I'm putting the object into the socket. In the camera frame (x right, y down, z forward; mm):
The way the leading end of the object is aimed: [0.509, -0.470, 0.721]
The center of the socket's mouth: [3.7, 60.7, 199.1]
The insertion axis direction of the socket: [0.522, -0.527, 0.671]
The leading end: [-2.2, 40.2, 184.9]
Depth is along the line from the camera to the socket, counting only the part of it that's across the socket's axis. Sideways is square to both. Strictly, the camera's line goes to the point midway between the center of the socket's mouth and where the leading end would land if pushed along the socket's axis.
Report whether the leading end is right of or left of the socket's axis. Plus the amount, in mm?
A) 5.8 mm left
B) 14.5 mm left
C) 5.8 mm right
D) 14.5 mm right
B

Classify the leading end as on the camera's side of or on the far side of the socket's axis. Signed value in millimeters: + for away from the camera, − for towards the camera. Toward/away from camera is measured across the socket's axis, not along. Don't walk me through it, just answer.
-21.1

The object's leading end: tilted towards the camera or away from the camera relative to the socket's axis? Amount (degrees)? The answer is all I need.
away, 4 degrees
